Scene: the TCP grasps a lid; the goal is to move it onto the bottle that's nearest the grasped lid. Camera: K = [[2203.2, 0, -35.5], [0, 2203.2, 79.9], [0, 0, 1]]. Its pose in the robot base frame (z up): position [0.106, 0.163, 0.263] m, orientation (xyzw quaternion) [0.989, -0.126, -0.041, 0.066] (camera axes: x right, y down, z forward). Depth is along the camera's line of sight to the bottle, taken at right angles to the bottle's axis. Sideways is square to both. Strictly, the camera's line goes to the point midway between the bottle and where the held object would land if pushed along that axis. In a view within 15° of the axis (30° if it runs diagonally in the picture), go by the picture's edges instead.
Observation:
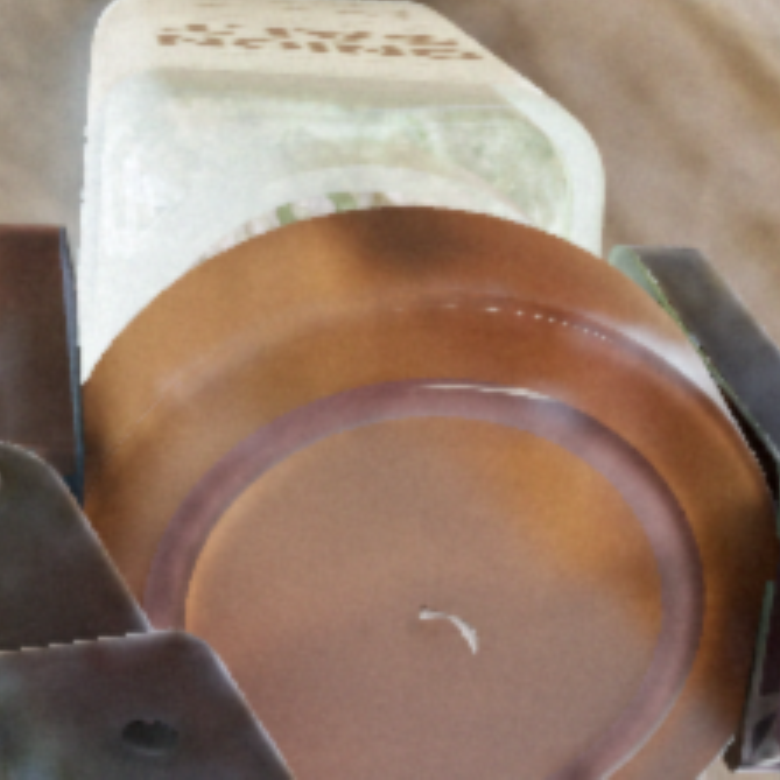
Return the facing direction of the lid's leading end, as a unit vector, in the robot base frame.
[0.02, 0.26, -0.97]

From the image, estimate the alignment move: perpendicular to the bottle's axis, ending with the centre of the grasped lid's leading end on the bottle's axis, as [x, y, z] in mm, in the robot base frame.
[0.3, 0.6, 0.0]

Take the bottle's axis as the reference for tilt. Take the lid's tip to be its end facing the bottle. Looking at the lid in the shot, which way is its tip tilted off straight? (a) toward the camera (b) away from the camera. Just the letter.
a

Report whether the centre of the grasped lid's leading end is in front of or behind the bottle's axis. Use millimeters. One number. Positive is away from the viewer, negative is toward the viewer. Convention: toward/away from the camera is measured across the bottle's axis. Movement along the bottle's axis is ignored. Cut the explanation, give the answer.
1

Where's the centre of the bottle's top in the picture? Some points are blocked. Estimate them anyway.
(361, 419)

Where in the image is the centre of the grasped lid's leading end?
(389, 508)

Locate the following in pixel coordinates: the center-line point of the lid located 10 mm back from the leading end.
(415, 600)

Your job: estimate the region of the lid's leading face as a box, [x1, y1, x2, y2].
[51, 204, 731, 779]

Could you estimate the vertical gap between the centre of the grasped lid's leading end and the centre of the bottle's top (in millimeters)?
18 mm

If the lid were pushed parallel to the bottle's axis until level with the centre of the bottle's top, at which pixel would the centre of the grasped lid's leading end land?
(359, 428)

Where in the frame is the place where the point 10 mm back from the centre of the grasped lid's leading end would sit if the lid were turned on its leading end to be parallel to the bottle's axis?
(409, 562)

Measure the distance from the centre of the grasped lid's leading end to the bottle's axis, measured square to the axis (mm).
1 mm
